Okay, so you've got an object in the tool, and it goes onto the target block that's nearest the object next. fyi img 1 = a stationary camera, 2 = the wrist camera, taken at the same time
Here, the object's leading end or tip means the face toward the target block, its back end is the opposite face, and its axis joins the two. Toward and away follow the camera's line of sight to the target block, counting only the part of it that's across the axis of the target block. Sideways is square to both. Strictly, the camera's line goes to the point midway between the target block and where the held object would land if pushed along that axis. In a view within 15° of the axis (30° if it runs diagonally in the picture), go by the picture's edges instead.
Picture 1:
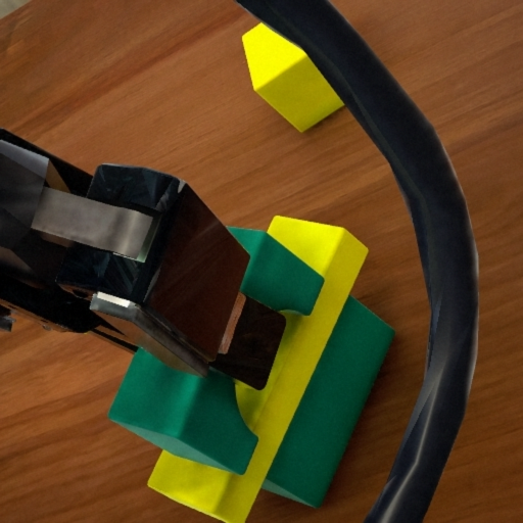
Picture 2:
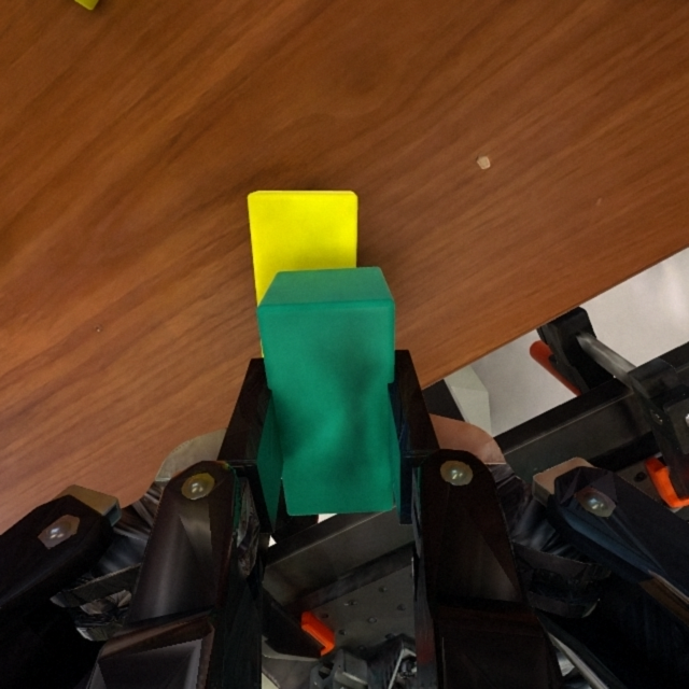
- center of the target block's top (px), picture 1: [244, 355]
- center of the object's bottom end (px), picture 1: [250, 368]
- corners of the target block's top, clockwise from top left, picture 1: [273, 212], [345, 226], [212, 513], [143, 484]
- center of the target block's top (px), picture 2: [307, 348]
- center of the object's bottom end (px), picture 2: [334, 364]
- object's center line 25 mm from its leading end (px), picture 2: [334, 412]
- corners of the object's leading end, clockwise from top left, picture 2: [275, 270], [380, 265], [381, 440], [297, 444]
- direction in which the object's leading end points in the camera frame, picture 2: [-0.02, -0.42, 0.91]
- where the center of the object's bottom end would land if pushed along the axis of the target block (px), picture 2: [334, 359]
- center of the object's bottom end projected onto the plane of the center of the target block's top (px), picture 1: [258, 373]

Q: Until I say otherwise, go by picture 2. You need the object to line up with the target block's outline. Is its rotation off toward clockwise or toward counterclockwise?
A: It's off toward counterclockwise.

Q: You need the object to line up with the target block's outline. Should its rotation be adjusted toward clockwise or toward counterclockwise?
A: It should be adjusted toward clockwise.

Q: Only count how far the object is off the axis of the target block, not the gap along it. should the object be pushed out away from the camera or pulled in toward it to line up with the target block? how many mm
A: pulled in toward the camera, 3 mm

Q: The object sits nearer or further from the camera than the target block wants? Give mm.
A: Further, 3 mm.

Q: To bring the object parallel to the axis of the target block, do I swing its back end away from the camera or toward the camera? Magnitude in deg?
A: 0°
